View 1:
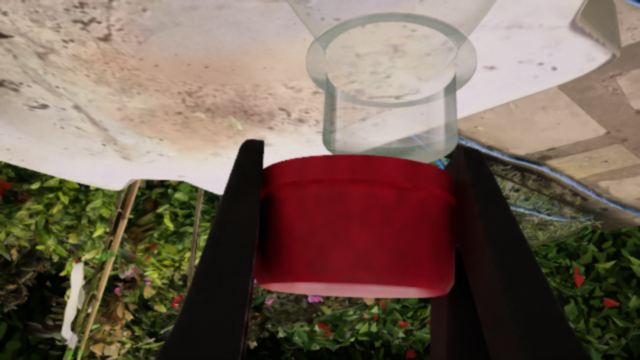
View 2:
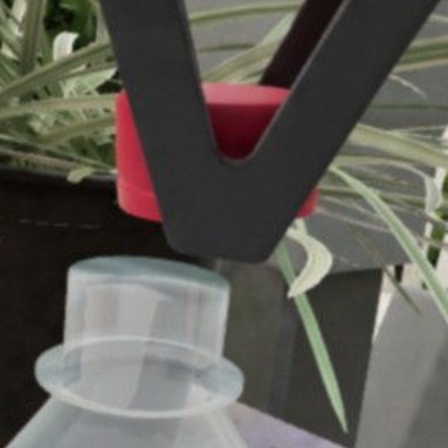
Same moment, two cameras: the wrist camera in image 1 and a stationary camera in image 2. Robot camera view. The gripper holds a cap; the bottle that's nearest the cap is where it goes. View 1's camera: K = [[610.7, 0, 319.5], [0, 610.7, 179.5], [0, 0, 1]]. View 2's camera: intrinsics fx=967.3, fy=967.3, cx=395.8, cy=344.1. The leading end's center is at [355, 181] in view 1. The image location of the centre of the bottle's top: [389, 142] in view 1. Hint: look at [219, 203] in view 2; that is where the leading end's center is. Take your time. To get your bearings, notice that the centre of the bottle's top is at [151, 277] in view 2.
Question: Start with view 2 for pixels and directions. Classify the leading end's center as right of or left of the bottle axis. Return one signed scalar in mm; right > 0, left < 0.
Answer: 9.5
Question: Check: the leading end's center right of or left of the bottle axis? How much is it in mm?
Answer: Right, 9.5 mm
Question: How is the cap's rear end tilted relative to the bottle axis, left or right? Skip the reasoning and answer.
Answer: Left
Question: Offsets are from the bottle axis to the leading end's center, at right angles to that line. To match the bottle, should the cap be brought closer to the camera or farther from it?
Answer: Closer
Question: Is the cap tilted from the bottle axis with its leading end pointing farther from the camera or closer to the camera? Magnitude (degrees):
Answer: Farther, 1.0°
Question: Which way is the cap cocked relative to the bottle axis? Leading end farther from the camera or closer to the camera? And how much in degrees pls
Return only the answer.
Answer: Farther, 1.0°
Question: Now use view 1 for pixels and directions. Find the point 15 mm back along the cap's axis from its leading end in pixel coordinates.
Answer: [353, 273]
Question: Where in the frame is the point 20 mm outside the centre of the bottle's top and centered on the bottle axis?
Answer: [387, 247]
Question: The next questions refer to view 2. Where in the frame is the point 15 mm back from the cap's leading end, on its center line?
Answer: [218, 110]
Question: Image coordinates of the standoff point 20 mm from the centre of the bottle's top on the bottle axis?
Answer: [162, 152]
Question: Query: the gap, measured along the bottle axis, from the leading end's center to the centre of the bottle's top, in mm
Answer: 11.8 mm
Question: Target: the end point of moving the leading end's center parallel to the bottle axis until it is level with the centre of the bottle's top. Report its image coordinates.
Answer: [211, 273]
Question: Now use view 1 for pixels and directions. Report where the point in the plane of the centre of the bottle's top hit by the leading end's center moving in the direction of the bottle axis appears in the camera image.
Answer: [357, 116]
